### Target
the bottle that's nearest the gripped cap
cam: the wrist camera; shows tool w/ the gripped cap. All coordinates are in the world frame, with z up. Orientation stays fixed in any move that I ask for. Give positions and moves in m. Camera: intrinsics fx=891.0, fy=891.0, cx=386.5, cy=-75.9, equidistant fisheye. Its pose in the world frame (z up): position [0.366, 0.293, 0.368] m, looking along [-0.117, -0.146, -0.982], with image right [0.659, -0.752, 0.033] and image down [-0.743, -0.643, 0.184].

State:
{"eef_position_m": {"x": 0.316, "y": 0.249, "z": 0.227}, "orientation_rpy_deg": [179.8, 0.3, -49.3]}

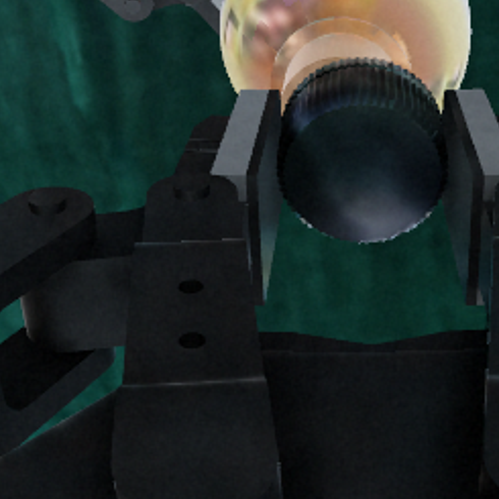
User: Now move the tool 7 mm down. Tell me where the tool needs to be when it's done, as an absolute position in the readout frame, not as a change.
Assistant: {"x": 0.316, "y": 0.249, "z": 0.220}
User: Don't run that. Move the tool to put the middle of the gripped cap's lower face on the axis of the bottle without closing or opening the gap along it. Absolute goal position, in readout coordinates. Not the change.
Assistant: {"x": 0.312, "y": 0.251, "z": 0.227}
